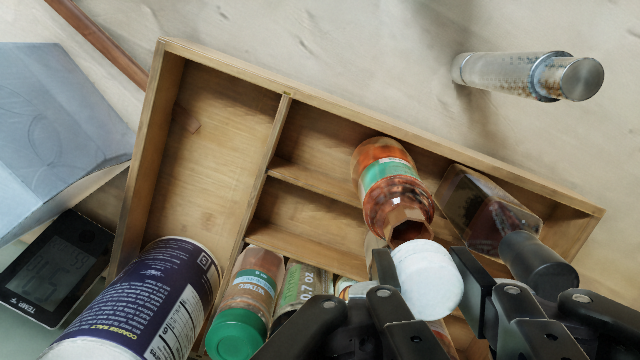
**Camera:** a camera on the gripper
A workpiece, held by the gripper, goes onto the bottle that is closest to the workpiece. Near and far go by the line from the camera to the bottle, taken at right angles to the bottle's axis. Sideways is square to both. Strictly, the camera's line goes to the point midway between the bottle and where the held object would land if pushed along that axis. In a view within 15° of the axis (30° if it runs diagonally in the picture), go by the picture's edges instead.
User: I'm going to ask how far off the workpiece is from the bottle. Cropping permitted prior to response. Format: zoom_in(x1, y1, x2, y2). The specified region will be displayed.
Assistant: zoom_in(360, 180, 490, 310)
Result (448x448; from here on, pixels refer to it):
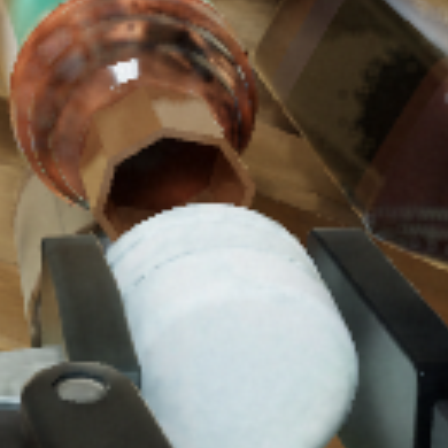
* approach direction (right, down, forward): [0.03, -0.32, 0.95]
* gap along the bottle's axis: 2.72 cm
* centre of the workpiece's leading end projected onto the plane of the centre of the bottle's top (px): (162, 205)
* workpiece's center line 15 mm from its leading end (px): (230, 369)
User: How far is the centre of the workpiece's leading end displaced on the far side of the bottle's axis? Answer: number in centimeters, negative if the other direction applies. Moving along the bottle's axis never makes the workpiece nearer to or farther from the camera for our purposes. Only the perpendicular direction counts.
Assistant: 0.01
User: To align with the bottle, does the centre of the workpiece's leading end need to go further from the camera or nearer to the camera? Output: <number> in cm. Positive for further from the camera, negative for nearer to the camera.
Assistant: -0.01
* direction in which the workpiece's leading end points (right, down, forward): [0.03, -0.30, 0.95]
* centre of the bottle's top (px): (174, 200)
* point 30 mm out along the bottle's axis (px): (221, 309)
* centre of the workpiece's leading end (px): (202, 303)
